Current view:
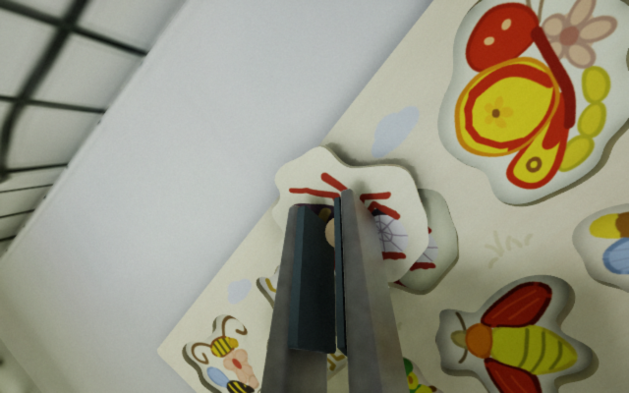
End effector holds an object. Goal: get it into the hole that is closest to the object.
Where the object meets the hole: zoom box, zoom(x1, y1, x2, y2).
zoom(200, 23, 570, 393)
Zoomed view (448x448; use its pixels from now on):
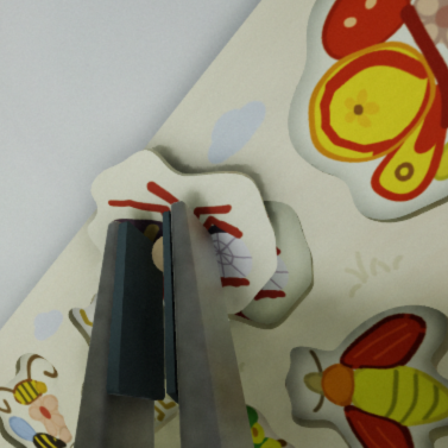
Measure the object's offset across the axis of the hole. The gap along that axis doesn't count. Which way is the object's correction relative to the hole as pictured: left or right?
Right
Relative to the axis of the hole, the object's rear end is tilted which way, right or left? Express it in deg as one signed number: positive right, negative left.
-1.0
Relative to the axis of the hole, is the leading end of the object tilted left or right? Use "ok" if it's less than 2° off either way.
ok
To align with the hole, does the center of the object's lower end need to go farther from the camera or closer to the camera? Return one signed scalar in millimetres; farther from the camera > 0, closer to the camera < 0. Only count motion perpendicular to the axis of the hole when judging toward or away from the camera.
6.3
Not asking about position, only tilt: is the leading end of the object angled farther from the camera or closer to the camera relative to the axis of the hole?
Closer
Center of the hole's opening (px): (212, 262)
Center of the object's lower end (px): (171, 239)
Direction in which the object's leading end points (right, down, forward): [0.35, -0.31, 0.89]
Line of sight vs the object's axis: 28.0°
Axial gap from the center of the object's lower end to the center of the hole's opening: 8.9 mm
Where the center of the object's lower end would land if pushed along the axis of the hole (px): (177, 231)
